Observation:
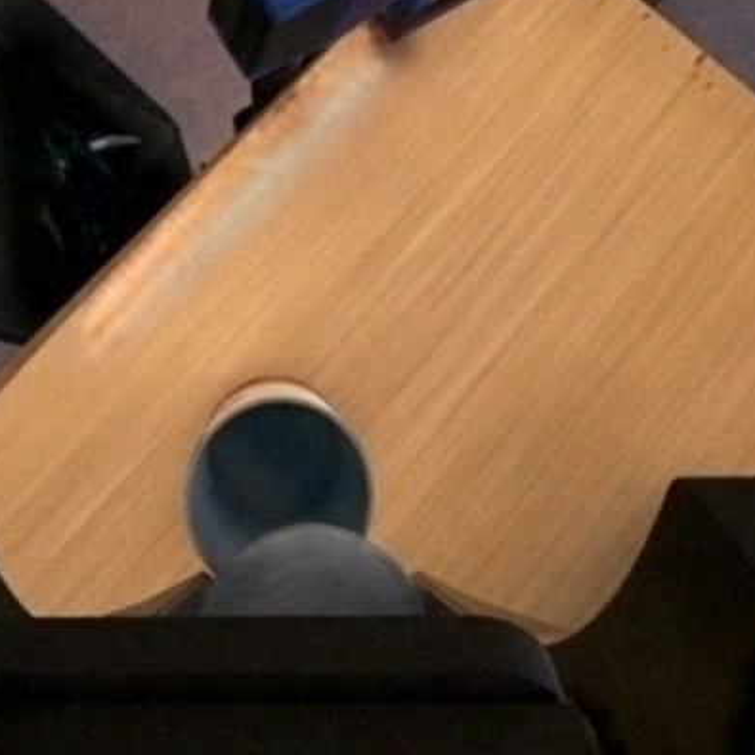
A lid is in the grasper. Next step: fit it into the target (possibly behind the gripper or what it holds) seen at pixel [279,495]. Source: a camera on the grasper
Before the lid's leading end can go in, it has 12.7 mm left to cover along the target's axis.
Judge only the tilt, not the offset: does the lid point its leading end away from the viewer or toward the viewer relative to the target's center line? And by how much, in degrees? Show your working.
If it were straight, the lid would be seen about 22° from end-on
It's seen about 40° from end-on
Its tail end leans 40 - 22 = 18° away from the viewer, so its leading end points toward the viewer
So: Toward, 18°
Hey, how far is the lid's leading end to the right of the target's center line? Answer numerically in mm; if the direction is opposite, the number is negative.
2.7
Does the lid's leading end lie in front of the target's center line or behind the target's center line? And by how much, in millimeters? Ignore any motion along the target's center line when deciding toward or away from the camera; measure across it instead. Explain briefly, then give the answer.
Leading end at [311, 615], target at [279, 495]
Gap along the axis ≈ 12.7 mm
Pushed straight in, it lands at [306, 590]
Its miss has a component of 98.9 px away from the viewer
Scale that way ≈ 4.7 px/mm
Offset = 98.9 / 4.7 = 21.0 mm
So: Behind, 21.0 mm
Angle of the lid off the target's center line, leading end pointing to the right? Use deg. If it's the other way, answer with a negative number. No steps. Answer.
6
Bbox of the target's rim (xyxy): [189, 402, 368, 594]
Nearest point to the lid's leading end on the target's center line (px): [281, 511]
